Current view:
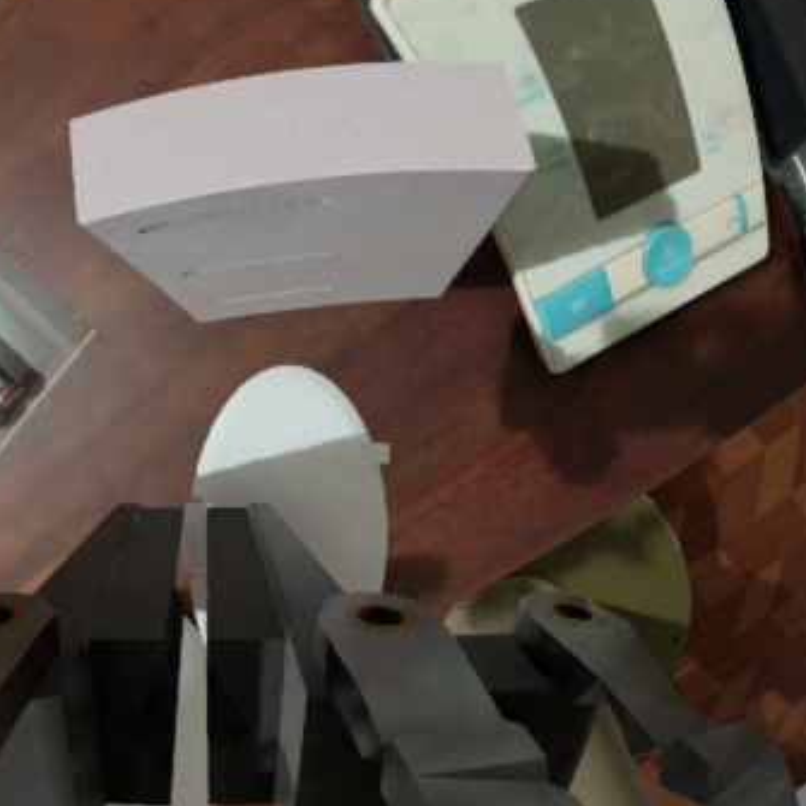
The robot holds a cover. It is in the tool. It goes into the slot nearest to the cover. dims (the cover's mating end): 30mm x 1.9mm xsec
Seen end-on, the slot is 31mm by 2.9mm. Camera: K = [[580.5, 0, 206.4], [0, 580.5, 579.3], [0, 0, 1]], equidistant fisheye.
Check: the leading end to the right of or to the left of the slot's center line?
right
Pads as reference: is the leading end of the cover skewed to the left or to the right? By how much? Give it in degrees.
right, 1°
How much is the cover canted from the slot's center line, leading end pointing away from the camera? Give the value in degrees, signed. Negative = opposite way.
+8
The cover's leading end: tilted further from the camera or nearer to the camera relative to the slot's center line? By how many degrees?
further, 8°
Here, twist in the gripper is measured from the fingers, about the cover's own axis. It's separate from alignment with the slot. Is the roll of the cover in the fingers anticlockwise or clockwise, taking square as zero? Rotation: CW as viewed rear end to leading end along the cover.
anticlockwise
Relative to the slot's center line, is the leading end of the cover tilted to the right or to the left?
right
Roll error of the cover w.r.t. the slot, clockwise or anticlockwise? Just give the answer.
clockwise
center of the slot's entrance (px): x=254, y=262
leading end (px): x=290, y=365
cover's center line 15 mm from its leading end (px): x=289, y=440
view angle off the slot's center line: 71°
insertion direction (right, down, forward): [-0.12, -0.97, -0.21]
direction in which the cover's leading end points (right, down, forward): [0.02, -0.99, -0.10]
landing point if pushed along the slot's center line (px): x=275, y=257
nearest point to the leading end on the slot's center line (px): x=269, y=369
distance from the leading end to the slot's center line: 4.5 mm
